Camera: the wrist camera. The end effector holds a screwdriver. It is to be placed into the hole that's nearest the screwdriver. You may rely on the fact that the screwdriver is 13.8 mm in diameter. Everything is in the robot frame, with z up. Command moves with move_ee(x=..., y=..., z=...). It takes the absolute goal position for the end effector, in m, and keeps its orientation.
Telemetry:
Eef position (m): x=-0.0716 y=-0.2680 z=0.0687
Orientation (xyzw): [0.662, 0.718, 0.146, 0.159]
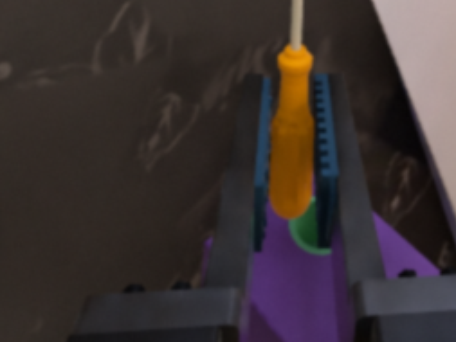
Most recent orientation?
[0.662, 0.718, 0.146, 0.159]
